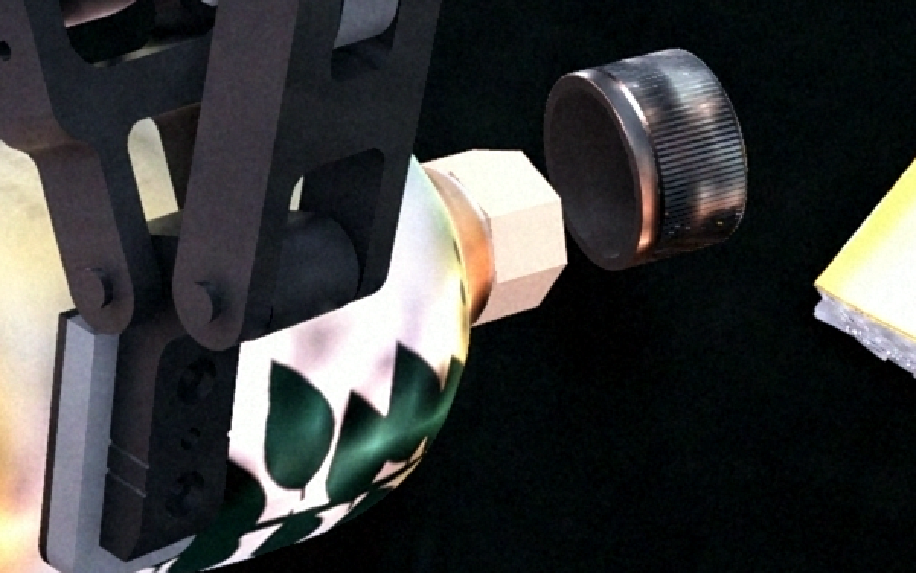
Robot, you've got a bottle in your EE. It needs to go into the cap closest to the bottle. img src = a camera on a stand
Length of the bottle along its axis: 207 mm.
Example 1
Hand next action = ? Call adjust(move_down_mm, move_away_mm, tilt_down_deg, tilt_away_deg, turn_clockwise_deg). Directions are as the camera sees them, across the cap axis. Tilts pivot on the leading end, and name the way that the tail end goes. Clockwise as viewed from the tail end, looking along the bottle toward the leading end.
adjust(-4.6, 6.3, -1, 21, 0)
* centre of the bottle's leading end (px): (506, 227)
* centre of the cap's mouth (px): (592, 172)
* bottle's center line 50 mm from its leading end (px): (266, 298)
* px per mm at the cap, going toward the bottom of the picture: 6.6
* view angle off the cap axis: 65°
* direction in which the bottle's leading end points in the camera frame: [0.68, -0.21, 0.71]
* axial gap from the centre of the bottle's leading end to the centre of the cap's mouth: 19 mm
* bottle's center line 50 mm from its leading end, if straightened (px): (200, 310)
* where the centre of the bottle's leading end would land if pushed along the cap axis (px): (618, 197)
